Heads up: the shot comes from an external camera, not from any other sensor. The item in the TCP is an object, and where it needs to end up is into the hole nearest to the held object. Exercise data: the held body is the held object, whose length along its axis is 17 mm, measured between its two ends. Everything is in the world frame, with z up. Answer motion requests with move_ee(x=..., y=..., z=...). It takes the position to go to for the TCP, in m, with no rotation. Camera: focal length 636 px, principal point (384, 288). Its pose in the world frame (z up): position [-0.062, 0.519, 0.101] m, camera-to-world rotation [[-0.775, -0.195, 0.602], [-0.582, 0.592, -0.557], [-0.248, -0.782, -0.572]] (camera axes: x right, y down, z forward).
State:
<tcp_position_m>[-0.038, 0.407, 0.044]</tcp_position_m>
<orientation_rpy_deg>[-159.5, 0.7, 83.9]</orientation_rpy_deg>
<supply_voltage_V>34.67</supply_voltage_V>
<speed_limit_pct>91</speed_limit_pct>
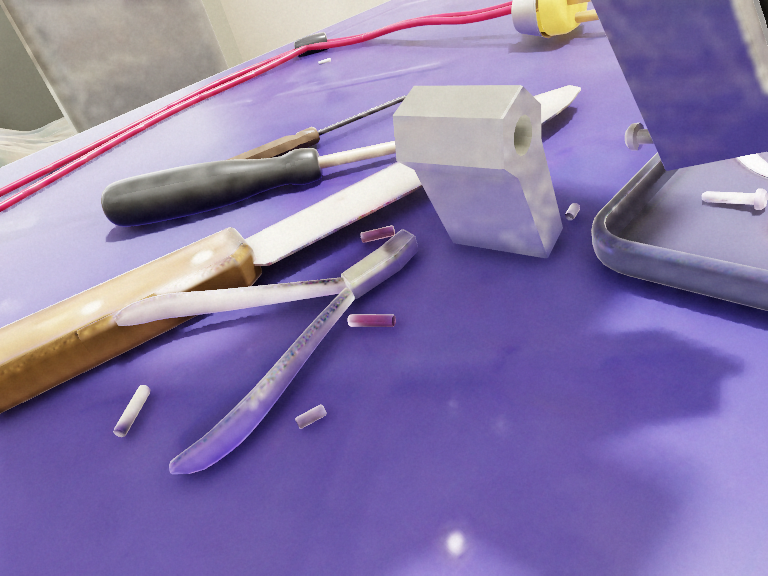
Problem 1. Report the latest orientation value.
[-159.5, 0.7, 83.9]
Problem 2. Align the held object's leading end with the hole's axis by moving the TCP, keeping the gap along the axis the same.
move_ee(x=-0.038, y=0.401, z=0.040)
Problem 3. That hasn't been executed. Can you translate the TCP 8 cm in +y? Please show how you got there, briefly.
Now at [-0.038, 0.407, 0.044]
Move by [0.000, 0.080, 0.000]
x: -0.038 + 0.000 = -0.038
y: 0.407 + 0.080 = 0.487
z: 0.044 + 0.000 = 0.044
So: move_ee(x=-0.038, y=0.487, z=0.044)
